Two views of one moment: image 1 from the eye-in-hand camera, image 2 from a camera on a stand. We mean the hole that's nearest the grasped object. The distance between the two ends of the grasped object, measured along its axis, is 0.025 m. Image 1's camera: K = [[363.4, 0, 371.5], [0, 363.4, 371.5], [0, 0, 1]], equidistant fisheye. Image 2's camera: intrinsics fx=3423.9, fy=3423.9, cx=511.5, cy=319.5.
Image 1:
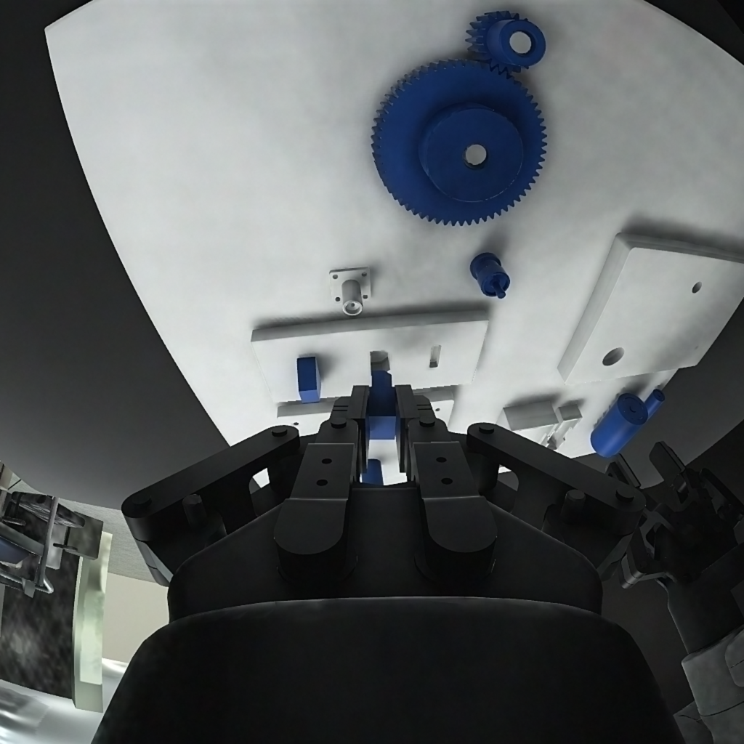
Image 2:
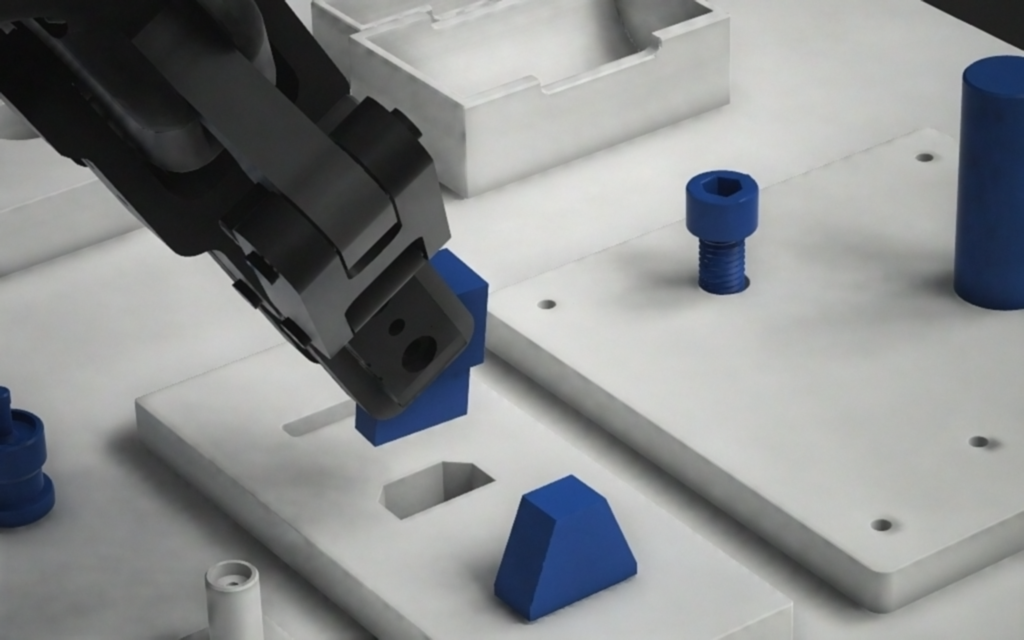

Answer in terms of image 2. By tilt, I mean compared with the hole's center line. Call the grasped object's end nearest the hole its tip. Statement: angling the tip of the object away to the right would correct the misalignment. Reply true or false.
true

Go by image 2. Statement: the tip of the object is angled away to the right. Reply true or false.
false

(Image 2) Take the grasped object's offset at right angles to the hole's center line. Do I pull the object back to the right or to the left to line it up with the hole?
right

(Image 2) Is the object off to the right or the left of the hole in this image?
The left

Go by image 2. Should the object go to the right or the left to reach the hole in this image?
The right

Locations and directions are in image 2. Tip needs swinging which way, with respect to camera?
Toward the camera.

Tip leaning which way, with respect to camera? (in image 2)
Away from the camera.

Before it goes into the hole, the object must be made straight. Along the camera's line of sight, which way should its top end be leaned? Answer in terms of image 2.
Away from the camera

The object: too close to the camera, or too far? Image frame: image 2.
Too close
